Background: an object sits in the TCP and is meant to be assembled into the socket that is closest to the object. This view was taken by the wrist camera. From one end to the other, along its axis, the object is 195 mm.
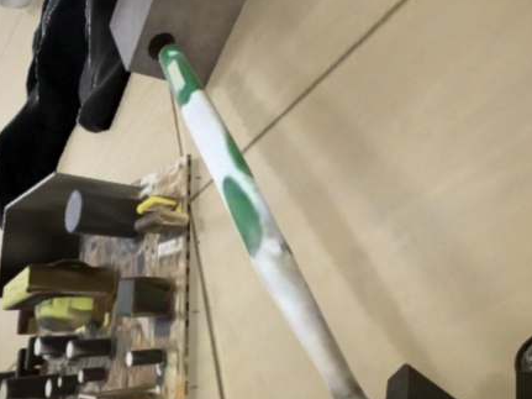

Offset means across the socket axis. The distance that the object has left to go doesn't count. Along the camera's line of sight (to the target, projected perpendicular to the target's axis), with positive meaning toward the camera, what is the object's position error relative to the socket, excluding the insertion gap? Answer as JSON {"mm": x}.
{"mm": -2}
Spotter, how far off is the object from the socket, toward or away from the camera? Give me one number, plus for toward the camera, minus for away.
-2 mm
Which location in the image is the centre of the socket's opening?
(161, 46)
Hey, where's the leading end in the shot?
(169, 55)
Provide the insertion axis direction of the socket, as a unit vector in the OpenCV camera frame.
[-0.43, -0.68, 0.59]
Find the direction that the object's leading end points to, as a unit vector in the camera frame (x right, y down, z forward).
[-0.43, -0.66, 0.61]
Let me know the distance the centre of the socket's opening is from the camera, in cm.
22.2 cm
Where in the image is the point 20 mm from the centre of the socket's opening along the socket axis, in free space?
(173, 70)
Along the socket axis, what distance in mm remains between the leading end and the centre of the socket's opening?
6 mm
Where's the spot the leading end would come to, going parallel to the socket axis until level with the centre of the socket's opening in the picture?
(166, 48)
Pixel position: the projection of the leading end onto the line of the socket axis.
(164, 53)
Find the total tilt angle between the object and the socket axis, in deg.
2
